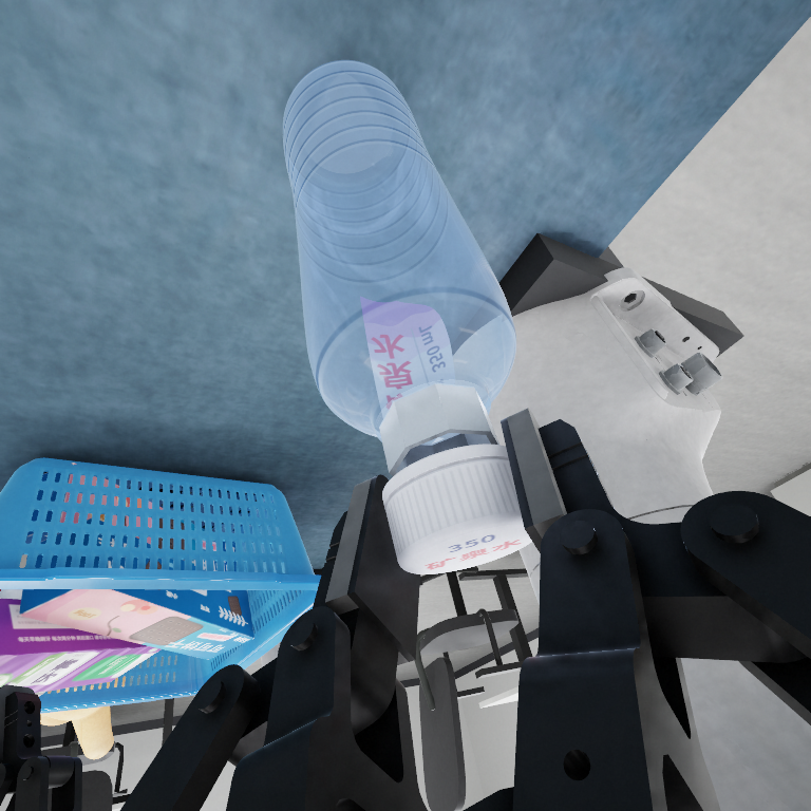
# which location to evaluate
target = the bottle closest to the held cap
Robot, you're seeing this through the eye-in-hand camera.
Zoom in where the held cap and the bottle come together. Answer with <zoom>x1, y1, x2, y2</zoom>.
<zoom>360, 370, 570, 580</zoom>
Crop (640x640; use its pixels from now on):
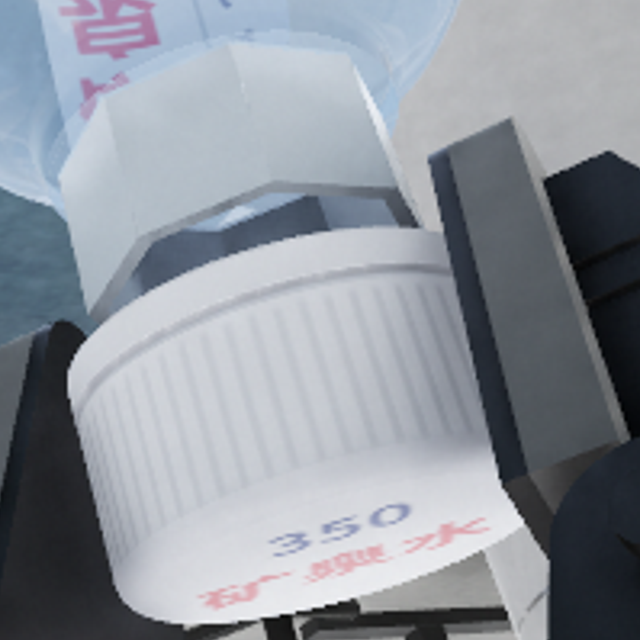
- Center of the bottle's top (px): [263, 281]
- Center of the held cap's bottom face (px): [278, 334]
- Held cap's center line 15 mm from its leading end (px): [337, 525]
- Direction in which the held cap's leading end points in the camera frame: [-0.23, -0.82, 0.52]
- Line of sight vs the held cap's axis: 68°
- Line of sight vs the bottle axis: 61°
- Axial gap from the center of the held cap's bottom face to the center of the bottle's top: 0.49 cm
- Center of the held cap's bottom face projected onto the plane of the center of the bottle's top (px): [262, 280]
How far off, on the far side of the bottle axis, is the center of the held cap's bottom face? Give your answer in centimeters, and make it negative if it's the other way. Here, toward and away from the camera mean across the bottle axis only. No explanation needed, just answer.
-0.02
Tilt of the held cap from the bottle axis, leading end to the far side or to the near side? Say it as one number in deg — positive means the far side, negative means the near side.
-5
